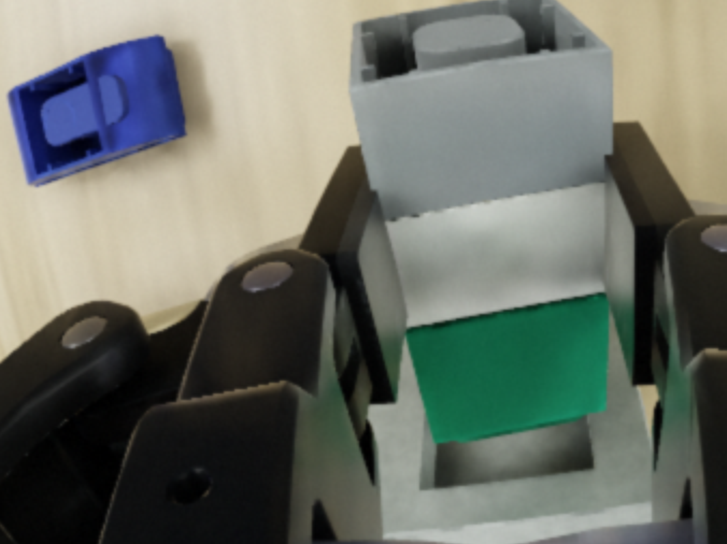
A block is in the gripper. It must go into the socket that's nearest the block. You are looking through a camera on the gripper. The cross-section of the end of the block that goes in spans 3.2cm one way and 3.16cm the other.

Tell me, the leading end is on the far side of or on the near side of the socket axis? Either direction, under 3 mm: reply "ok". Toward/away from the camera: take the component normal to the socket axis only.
ok
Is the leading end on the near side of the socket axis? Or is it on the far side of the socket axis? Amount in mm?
2.1 mm to the near side
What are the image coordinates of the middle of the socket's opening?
[503, 412]
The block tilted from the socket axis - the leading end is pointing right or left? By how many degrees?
5° left
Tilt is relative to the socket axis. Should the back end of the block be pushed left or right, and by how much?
Left, 5°
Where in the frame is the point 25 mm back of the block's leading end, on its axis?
[496, 285]
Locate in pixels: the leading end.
[507, 382]
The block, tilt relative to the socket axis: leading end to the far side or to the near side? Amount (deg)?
1° to the far side
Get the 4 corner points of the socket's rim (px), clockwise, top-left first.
[427, 366], [577, 344], [596, 468], [419, 490]
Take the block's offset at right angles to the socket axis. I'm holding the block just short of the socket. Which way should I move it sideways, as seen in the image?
Left.
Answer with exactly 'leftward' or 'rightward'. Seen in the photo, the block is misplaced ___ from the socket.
rightward
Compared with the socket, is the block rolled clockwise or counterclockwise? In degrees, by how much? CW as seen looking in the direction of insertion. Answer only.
9° counterclockwise
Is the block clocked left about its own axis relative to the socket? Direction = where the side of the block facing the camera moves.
No
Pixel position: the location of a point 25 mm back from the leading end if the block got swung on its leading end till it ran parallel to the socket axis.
[483, 286]
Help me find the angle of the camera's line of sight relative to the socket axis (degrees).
41
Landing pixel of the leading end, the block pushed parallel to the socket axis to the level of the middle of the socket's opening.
[516, 417]
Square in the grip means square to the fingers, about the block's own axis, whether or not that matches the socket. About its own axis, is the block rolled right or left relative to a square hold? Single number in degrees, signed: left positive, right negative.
-9
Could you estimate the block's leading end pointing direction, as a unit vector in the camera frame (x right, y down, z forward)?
[0.11, 0.71, 0.70]
